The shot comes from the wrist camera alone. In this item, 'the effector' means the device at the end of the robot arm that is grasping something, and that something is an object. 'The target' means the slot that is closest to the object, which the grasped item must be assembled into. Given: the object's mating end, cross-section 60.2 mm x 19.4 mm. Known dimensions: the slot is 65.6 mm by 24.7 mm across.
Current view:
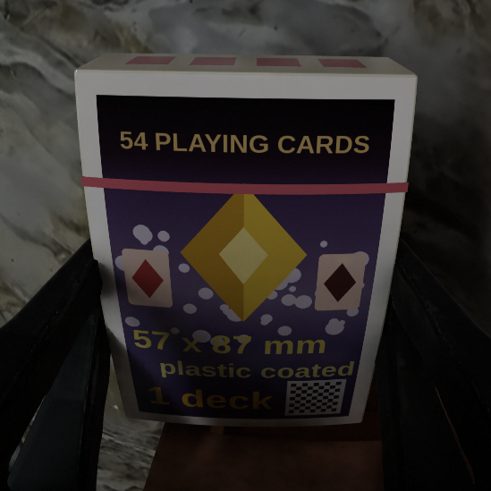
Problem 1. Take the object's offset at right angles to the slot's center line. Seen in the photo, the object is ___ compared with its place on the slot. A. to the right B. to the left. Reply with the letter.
B

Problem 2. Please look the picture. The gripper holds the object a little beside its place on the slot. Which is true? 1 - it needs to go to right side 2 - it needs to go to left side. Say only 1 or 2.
1

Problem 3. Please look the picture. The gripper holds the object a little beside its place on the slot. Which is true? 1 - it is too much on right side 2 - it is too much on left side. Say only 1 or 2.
2

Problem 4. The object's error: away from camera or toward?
Toward the camera.

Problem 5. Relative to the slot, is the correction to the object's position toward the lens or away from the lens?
Away from the lens

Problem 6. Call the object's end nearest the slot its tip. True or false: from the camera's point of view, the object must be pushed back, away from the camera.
True

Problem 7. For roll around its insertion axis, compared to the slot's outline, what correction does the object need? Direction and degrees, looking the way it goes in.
Clockwise 6.4°

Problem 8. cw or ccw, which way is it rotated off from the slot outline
ccw

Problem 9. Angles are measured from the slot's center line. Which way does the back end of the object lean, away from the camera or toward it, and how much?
Away from the camera, 5.2 degrees.

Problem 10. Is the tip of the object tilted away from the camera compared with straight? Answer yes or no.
no

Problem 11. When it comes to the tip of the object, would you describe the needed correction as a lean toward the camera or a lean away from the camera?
Away
